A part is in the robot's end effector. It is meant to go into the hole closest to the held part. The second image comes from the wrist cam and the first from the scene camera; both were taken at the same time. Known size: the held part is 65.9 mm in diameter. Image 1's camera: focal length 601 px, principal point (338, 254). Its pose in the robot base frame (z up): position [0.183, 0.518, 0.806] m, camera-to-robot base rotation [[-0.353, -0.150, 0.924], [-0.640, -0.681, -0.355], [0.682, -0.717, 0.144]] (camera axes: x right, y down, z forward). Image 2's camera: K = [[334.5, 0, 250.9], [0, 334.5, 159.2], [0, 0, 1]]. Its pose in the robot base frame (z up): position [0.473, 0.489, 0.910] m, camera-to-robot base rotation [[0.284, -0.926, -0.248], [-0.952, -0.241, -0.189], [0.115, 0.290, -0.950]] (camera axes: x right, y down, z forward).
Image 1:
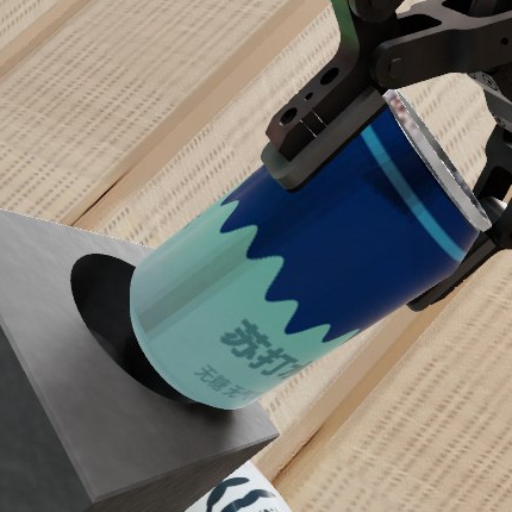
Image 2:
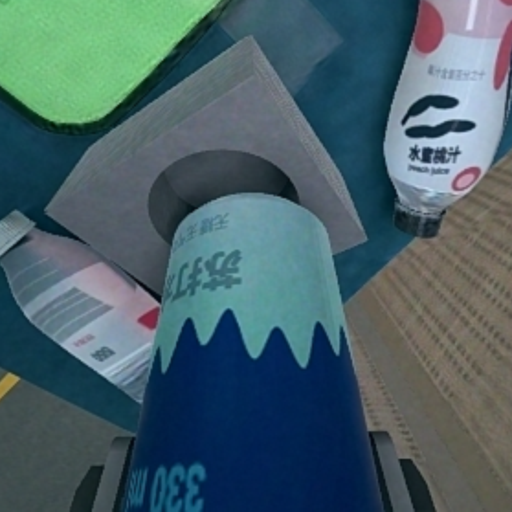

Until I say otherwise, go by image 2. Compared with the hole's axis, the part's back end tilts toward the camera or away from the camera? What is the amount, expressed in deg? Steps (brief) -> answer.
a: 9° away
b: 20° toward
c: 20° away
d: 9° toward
Leading end at (251, 231)
50 mm back along its center line: (251, 354)
If it were straight, that would be at (254, 344)
The difference has a component of 11.9 px away from the camera
At about 1.53 px/mm, that's 11.9 / 1.53 = 7.8 mm
Its back end leans asin(7.8 / 50) = 9° that way, so its leading end points toward the camera
Answer: a

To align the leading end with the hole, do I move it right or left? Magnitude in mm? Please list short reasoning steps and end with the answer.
Leading end at (251, 231), hole at (224, 213)
Gap along the axis ≈ 6.1 mm
Pushed straight in, it lands at (250, 221)
Its miss has a component of 26.2 px right
Scale that way ≈ 2.18 px/mm
Offset = 26.2 / 2.18 = 12.0 mm
Answer: Left, 12.0 mm

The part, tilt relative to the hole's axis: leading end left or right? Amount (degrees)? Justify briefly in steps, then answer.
Leading end at (251, 231)
50 mm back along its center line: (251, 354)
If it were straight, that would be at (254, 344)
The difference has a component of 1.6 px left
At about 3.0 px/mm, that's 1.6 / 3.0 = 0.5 mm
Its back end leans asin(0.5 / 50) = 1° that way, so its leading end points right
Answer: Right, 1°

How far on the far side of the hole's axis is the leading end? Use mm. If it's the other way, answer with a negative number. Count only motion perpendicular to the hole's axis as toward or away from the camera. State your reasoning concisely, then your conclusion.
Image 2: leading end at (251, 231), hole at (224, 213)
Image 1: leading end at (186, 339), hole at (149, 325)
Let g be the gap along the axis, d the offset away from image 2's camera, and s the offset to the right in image 2
s ≈ 12.0 mm
In image 2 it looks 7.3 mm out along the axis: 0.69 g + 0.73 d - 0.04 s = 7.3
In image 1 it looks 6.2 mm out along the axis: 0.9 g - 0.38 d + 0.22 s = 6.2
Solving: g = 6.0 mm, d = 4.9 mm
Answer: 4.9

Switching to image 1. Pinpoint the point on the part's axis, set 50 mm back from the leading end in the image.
(288, 266)

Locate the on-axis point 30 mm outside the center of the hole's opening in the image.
(208, 274)

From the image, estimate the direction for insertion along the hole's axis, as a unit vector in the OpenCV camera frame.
[-0.76, 0.64, 0.15]

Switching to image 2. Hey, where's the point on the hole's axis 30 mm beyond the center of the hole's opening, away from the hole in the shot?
(221, 268)

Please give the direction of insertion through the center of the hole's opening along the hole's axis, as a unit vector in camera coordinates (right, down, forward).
[-0.02, -0.56, 0.83]

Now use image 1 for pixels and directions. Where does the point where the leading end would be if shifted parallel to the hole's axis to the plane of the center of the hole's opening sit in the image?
(174, 349)

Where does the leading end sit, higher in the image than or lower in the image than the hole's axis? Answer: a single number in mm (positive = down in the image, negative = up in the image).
12.8
